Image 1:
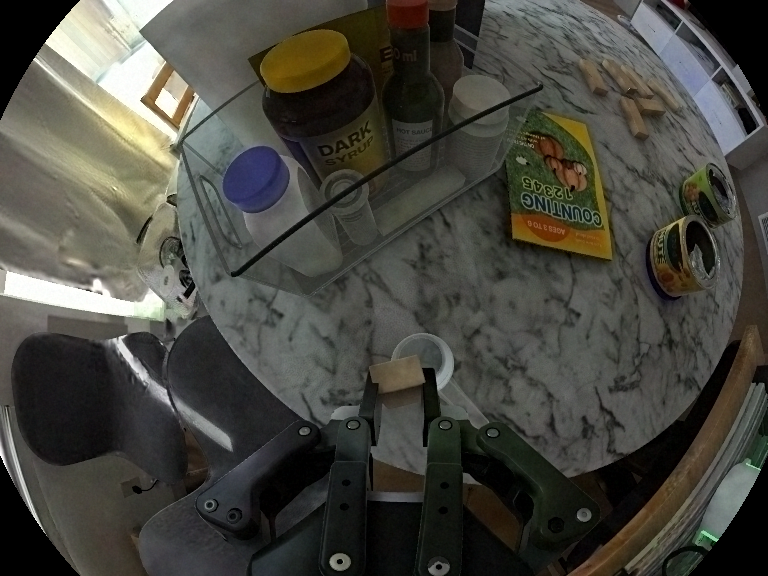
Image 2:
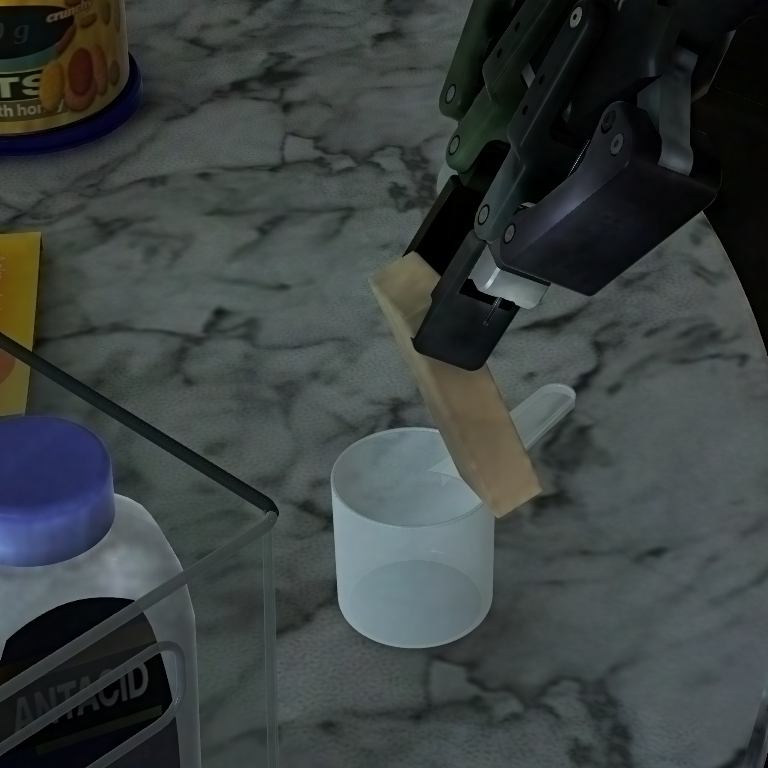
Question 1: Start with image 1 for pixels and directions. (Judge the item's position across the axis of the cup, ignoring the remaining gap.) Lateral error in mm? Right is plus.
-15 mm
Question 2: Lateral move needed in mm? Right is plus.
15 mm
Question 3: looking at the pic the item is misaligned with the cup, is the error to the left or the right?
to the left
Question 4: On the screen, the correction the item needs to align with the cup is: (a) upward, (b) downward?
(a) upward
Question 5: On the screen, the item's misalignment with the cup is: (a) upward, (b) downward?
(b) downward
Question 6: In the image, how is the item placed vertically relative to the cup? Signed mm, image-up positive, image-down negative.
-23 mm
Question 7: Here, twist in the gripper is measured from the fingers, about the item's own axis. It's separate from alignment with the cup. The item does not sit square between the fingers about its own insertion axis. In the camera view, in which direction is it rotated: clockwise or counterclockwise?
Counterclockwise
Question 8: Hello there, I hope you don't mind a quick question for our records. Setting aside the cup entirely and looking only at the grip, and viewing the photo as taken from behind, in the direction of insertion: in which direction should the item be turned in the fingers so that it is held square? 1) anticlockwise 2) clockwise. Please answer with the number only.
2
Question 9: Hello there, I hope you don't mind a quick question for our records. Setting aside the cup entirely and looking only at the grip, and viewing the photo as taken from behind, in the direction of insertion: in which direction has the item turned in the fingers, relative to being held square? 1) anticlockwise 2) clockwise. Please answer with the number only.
1
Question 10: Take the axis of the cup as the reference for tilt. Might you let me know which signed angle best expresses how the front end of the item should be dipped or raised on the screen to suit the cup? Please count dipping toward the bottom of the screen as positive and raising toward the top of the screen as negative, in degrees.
-20°
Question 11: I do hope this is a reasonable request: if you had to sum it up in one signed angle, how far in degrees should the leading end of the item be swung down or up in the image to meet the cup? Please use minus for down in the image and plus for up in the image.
+20°
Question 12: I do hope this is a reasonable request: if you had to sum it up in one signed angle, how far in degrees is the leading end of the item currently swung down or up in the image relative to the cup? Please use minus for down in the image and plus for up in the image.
-20°
